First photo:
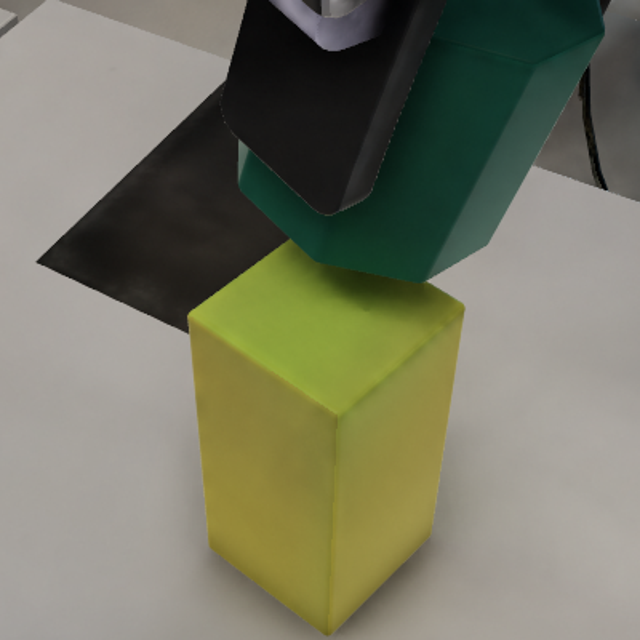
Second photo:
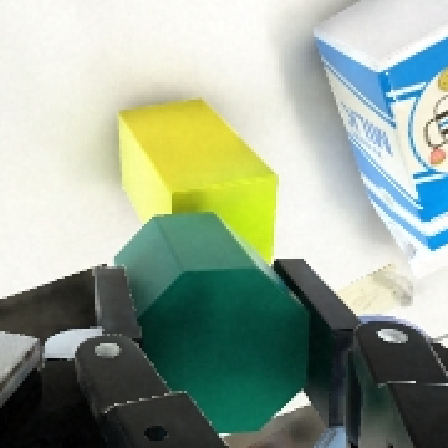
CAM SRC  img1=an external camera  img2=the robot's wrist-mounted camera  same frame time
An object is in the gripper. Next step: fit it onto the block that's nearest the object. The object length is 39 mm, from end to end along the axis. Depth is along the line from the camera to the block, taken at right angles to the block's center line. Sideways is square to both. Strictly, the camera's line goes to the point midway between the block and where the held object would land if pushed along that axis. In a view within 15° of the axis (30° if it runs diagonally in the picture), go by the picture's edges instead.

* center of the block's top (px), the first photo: [328, 307]
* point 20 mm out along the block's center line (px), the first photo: [331, 200]
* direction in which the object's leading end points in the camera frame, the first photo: [-0.32, 0.54, 0.78]
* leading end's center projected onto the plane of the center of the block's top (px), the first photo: [360, 238]
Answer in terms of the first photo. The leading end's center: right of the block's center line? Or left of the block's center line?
right
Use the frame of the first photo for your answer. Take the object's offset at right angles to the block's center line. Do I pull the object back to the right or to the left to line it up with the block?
left
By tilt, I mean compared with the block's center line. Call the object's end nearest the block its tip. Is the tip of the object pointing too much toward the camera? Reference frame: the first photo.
No
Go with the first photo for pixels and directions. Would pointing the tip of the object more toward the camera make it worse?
No
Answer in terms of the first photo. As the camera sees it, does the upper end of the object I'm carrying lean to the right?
Yes
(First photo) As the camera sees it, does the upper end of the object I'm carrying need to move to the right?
No
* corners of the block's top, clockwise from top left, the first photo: [182, 312], [320, 212], [470, 303], [337, 417]
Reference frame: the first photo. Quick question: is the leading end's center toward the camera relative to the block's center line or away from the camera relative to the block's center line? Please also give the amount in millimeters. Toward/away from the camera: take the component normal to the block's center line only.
away, 15 mm
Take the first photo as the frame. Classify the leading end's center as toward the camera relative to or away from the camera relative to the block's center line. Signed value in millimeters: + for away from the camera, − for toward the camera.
15
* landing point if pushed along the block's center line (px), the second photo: [172, 258]
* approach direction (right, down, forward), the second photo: [-0.15, -0.48, 0.87]
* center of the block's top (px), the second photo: [224, 230]
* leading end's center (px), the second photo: [185, 281]
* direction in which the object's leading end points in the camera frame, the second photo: [-0.01, -0.27, 0.96]
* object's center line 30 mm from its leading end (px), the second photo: [211, 334]
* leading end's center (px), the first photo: [363, 181]
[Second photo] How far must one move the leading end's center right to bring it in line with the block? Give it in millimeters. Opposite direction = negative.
16
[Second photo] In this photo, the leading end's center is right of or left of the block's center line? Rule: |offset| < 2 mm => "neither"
left
